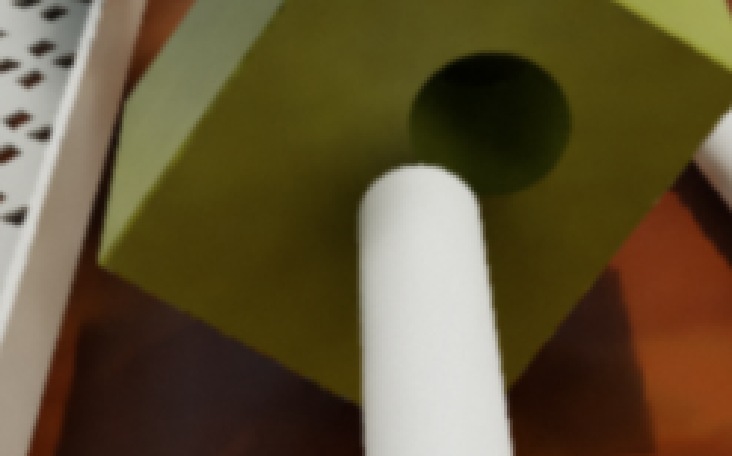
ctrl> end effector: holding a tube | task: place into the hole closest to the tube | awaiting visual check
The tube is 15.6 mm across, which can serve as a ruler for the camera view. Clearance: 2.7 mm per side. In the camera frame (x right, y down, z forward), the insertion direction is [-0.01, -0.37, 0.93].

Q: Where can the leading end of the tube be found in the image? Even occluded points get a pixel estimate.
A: (418, 219)
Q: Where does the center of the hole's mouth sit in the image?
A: (489, 125)
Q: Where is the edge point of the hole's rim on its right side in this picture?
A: (571, 117)
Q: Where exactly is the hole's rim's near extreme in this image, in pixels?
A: (483, 52)
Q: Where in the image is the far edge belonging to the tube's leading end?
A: (424, 273)
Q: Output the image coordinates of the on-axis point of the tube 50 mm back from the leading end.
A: (436, 438)
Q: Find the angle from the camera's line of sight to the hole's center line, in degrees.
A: 28.4°
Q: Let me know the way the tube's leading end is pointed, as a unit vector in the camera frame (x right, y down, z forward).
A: [-0.02, -0.33, 0.94]
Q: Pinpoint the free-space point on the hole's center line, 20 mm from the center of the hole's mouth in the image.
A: (500, 203)
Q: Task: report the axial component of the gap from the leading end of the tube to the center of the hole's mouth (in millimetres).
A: 6.7 mm
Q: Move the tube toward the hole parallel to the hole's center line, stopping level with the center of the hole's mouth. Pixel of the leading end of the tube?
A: (416, 193)
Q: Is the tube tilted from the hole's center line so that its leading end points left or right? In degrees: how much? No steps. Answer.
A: Left, 0.4°
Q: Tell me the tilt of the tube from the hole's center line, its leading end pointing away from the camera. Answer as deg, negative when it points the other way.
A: 2.5
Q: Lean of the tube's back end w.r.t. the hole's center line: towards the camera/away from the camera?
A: Towards
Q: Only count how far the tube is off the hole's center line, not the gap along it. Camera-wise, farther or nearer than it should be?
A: Farther
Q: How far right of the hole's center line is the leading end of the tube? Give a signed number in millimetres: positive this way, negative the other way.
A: -10.3
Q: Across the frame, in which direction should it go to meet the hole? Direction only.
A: right
